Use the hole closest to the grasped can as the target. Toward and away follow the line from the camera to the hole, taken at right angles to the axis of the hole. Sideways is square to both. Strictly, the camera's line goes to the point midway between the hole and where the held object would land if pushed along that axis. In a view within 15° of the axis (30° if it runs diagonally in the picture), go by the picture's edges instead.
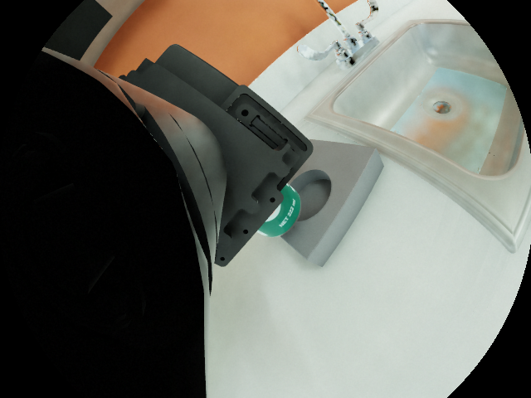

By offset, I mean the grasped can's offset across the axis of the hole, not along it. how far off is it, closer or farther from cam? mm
farther, 7 mm
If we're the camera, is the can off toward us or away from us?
away from us
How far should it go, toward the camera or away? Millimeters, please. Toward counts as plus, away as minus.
+7 mm
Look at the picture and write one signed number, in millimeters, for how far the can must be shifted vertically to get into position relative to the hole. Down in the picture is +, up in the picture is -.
-31 mm
